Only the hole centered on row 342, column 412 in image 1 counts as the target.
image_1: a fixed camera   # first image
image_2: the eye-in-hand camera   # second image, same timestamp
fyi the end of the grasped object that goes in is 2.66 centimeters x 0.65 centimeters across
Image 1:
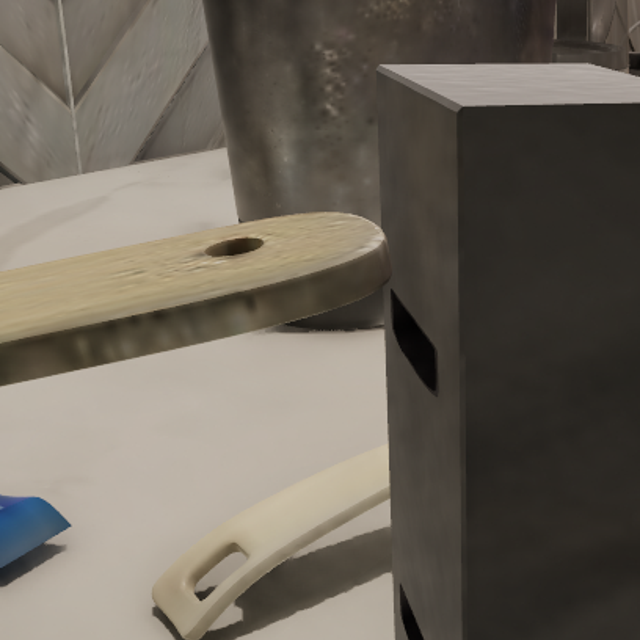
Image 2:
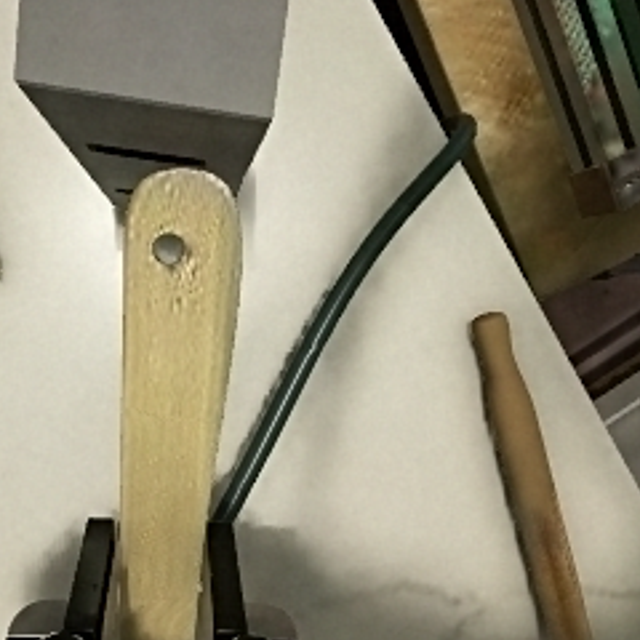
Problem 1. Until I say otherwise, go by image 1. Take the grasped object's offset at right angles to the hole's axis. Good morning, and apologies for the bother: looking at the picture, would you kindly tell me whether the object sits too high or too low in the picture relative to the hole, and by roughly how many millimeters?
Too high, by 13.9 mm

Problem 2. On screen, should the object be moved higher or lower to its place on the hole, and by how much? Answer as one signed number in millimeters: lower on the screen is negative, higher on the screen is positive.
-13.9 mm

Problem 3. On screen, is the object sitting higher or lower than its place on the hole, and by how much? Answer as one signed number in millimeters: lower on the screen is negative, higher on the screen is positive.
+13.9 mm

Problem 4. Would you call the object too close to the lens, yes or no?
Yes

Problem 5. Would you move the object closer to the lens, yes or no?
No

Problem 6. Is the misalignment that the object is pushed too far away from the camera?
No

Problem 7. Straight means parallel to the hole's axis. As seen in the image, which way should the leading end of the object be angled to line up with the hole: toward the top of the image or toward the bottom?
bottom
